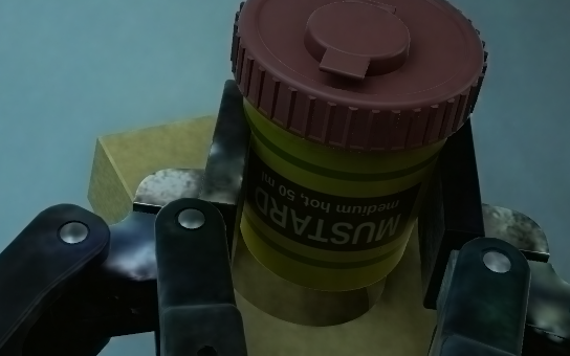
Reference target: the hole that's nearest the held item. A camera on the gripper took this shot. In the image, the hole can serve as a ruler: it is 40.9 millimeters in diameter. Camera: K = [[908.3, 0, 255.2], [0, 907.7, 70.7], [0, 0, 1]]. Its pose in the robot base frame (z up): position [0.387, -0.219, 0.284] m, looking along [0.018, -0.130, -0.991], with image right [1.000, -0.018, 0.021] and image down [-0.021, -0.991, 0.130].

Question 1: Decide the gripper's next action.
Tilt the held item's back end 8° to the right, pivoting on its leading end. Shift the held item 2.5 mm to the left and 2.3 mm nearer to the camera. Then push it straight in.

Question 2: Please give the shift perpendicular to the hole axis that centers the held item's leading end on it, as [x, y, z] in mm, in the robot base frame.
[-3.1, 0.0, 1.5]

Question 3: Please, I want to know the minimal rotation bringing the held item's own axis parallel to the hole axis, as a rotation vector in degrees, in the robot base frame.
[2, 3, -7]

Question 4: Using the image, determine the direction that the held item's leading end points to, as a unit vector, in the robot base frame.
[-0.10, -0.87, -0.48]
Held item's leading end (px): [321, 228]
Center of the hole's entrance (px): [300, 250]
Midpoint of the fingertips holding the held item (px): [339, 126]
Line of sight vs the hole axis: 43°
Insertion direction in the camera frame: [-0.23, 0.76, 0.61]
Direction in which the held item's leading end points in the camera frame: [-0.10, 0.80, 0.59]
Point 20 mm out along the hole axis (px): [324, 191]
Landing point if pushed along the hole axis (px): [313, 248]
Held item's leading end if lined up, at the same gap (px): [308, 231]
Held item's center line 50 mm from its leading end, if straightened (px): [391, 58]
